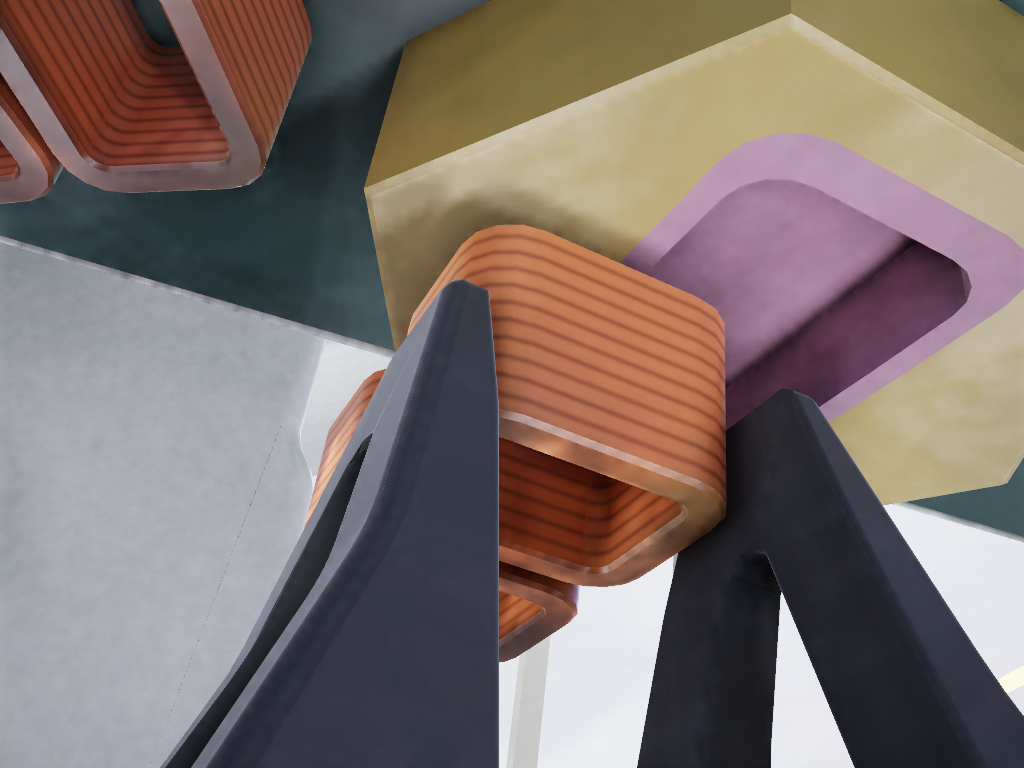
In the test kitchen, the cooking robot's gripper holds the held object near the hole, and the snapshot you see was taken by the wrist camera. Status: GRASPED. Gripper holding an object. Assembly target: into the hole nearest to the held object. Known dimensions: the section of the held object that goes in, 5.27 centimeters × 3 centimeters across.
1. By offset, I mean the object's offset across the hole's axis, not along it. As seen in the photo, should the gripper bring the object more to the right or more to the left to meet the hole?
It should bring it more to the right.
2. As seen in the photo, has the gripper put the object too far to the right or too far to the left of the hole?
It has put it too far to the left.
